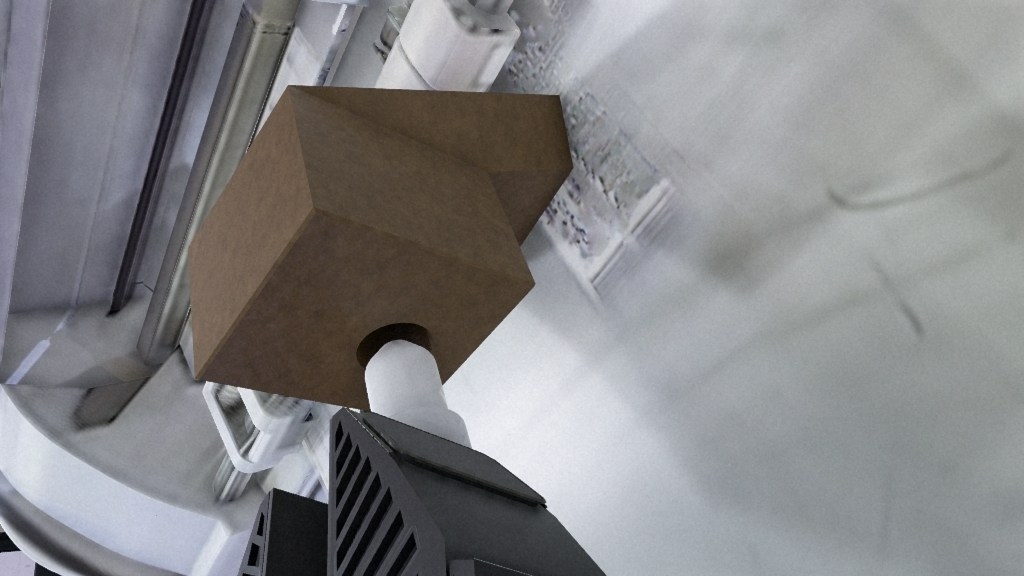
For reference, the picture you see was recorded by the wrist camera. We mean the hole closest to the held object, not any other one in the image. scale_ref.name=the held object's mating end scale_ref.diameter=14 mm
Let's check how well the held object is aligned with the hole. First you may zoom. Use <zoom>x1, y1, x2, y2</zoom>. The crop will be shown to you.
<zoom>260, 220, 470, 430</zoom>
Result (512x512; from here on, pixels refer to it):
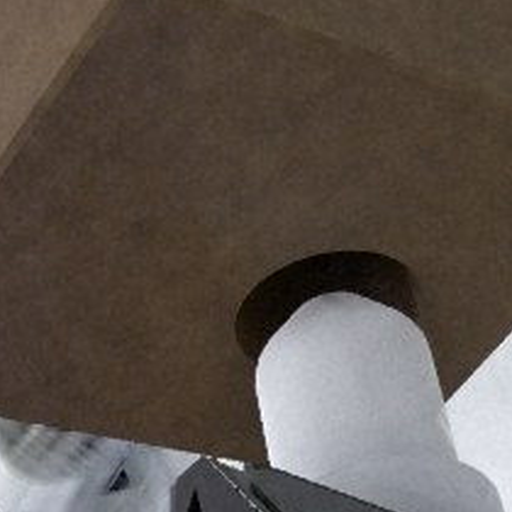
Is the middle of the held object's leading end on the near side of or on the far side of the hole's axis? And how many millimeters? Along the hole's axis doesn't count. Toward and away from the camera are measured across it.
Near side, 7 mm
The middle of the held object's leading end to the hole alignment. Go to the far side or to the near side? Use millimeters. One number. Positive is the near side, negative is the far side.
-7
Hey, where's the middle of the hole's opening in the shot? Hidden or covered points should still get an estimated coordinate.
(329, 314)
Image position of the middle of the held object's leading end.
(331, 315)
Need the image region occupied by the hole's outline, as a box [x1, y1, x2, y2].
[234, 250, 421, 374]
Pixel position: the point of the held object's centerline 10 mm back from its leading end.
(353, 411)
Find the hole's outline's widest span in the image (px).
192 px
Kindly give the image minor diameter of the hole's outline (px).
118 px
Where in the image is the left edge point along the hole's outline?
(236, 339)
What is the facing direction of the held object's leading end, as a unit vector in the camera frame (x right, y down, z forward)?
[-0.26, -0.70, 0.66]
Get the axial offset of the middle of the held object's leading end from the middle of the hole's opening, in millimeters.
5 mm
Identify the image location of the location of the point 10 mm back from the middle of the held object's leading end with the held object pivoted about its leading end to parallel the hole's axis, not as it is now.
(357, 412)
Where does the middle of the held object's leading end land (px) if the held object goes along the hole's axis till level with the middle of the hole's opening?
(318, 266)
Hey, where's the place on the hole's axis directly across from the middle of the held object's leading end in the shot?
(342, 363)
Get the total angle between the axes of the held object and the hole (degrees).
2°
